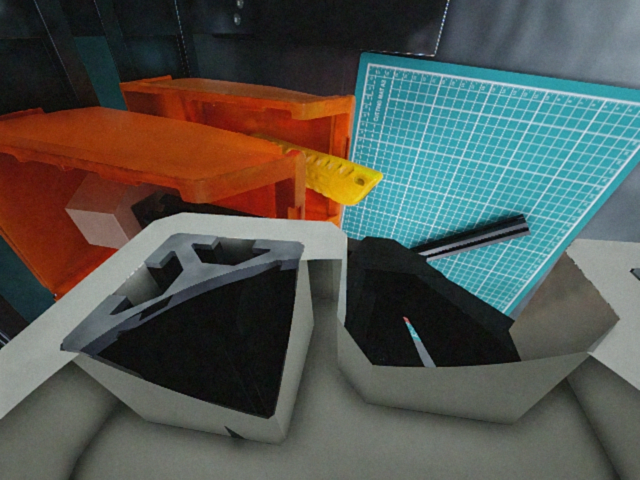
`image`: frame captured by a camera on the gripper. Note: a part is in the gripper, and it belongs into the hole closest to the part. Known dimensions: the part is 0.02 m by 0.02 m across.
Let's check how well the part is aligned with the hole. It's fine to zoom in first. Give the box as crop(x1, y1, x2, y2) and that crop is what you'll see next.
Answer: crop(110, 150, 210, 250)
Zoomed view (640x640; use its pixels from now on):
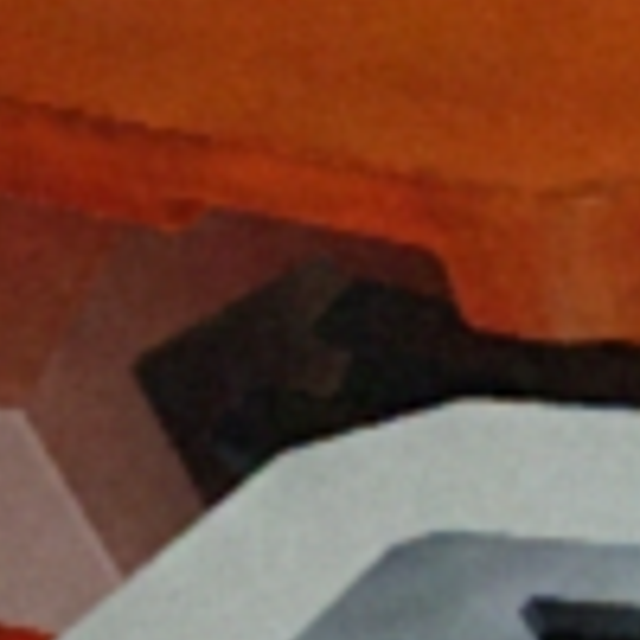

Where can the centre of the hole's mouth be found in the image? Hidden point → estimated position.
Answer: (287, 411)

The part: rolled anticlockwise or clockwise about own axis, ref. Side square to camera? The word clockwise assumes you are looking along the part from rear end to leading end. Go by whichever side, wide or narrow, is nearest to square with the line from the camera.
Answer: Clockwise

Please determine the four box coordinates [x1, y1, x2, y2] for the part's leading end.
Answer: [200, 271, 481, 583]

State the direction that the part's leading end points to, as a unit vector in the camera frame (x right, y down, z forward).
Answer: [-0.92, -0.23, 0.33]

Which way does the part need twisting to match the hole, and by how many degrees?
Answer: Clockwise, 18.1°

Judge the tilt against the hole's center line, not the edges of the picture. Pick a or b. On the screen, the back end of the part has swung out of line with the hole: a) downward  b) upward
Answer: a

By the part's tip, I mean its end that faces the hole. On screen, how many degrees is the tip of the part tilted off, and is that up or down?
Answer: 7.0°, up

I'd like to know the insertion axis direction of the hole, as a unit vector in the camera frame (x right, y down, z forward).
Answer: [-0.94, -0.11, 0.32]

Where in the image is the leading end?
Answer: (352, 430)

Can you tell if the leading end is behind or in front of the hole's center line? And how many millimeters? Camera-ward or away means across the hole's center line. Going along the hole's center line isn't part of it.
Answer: 3.8 mm behind

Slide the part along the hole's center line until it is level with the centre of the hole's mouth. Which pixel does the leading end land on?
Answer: (323, 426)

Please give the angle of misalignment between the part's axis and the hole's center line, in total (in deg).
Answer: 7.0

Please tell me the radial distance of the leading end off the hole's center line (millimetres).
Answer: 3.9
